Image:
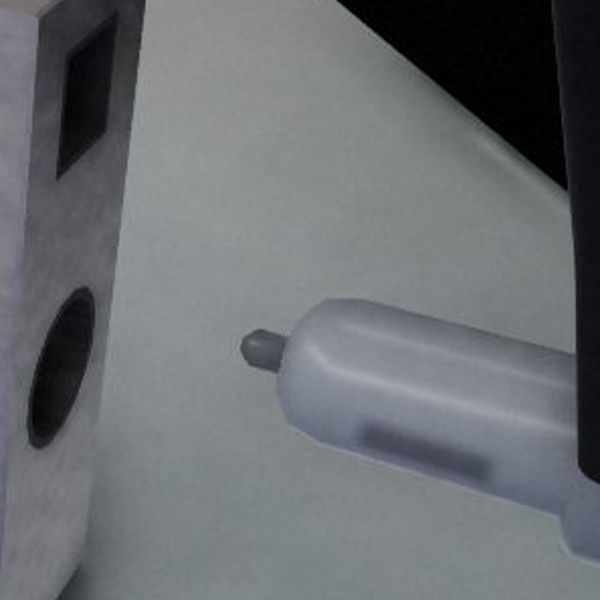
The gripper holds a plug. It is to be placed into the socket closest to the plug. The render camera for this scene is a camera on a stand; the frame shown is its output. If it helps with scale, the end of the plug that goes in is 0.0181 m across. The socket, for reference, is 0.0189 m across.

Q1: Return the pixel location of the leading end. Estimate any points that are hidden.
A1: (242, 343)

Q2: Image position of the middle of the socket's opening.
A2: (62, 368)

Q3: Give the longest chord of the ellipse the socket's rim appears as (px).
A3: 146 px

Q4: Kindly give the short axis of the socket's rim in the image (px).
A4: 42 px

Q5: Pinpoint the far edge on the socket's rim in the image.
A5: (82, 372)

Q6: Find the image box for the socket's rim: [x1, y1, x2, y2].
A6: [32, 297, 90, 437]

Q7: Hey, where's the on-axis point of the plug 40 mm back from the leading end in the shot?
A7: (570, 437)

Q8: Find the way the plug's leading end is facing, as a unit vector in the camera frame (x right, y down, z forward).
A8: [-0.92, -0.29, 0.28]

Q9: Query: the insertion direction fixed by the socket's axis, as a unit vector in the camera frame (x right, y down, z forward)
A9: [-0.91, -0.29, 0.28]

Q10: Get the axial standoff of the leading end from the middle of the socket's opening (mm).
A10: 22.2 mm

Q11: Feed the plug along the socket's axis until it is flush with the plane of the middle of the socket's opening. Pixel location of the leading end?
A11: (78, 295)
